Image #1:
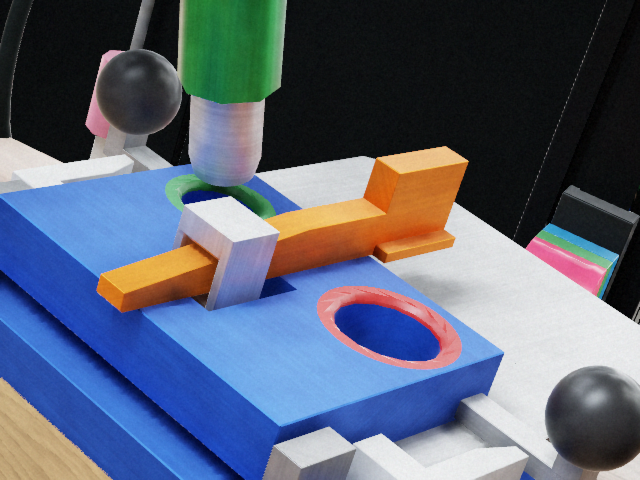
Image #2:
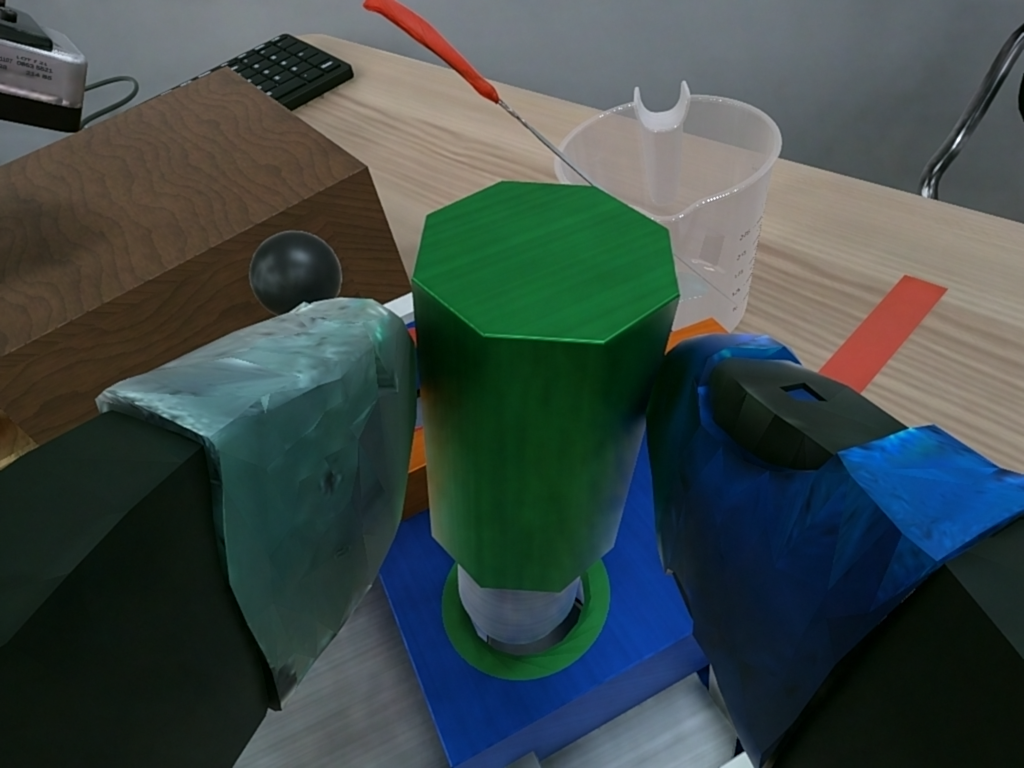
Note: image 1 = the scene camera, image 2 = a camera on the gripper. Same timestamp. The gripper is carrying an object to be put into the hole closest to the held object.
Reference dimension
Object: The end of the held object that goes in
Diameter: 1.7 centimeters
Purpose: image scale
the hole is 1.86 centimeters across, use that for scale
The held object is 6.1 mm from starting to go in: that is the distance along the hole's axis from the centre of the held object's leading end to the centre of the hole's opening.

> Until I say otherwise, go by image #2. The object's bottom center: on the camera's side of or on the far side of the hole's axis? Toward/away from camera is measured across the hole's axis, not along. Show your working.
Image #2: bottom at [516, 598], hole at [524, 594]
Image #1: bottom at [223, 172], hole at [220, 202]
Let g be the gap along the axis, d the offset away from image #2's camera, and s the offset to the right in image #2
s ≈ -1.4 mm
In image #2 it looks -0.1 mm out along the axis: 0.48 g + 0.88 d + 0.01 s = -0.1
In image #1 it looks 7.0 mm out along the axis: 0.9 g - 0.31 d - 0.29 s = 7.0
Solving: g = 6.1 mm, d = -3.4 mm
Answer: camera's side

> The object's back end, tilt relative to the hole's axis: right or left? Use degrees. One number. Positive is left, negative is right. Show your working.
Bottom at [516, 598]
50 mm back along its center line: [537, 362]
If it were straight, that would be at [427, 366]
The difference has a component of 103.3 px right
At about 10.04 px/mm, that's 103.3 / 10.04 = 10.3 mm
Its back end leans asin(10.3 / 50) = 12° that way, so its bottom points left
Answer: -12

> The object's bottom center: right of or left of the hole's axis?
left

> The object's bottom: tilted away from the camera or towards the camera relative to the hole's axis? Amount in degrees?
away, 4 degrees
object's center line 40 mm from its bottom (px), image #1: [232, 15]
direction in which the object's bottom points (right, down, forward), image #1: [-0.08, 0.85, 0.51]
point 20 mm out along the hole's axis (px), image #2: [500, 526]
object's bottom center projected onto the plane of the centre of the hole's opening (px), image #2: [523, 616]
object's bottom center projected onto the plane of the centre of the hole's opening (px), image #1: [217, 194]

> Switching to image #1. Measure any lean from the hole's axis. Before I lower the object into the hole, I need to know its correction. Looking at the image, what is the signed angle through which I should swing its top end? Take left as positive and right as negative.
-11°

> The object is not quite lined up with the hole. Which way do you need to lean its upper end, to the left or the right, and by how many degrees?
To the right, 11°

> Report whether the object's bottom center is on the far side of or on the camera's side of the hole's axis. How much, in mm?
far side, 3.5 mm

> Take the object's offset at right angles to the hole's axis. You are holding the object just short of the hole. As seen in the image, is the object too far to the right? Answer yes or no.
No
